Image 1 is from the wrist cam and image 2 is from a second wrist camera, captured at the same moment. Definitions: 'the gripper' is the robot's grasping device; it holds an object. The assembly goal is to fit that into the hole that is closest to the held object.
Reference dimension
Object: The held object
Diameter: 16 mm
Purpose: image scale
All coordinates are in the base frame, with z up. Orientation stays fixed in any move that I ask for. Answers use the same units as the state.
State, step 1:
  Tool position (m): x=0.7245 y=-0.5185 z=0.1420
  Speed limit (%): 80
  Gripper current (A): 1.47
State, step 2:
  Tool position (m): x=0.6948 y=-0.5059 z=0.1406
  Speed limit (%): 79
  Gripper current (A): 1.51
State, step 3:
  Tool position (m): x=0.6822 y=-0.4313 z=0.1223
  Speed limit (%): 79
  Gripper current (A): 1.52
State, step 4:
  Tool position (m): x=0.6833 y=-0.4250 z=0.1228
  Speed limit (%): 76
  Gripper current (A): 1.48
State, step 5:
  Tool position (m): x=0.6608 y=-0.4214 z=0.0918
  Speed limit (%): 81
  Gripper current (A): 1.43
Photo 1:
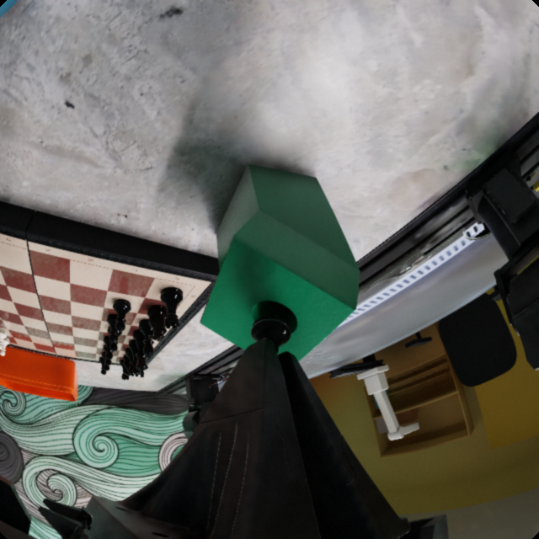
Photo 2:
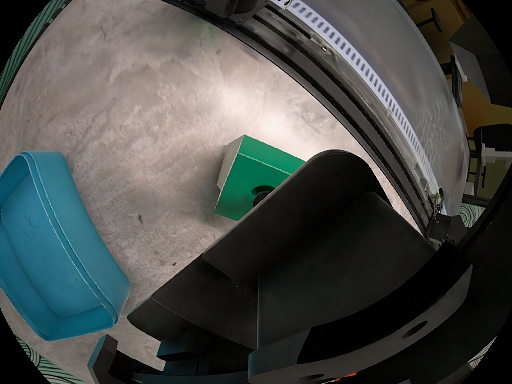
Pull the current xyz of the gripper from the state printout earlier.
x=0.6608 y=-0.4214 z=0.0918
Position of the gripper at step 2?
x=0.6948 y=-0.5059 z=0.1406
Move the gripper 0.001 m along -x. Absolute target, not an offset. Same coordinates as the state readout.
x=0.6598 y=-0.4214 z=0.0918
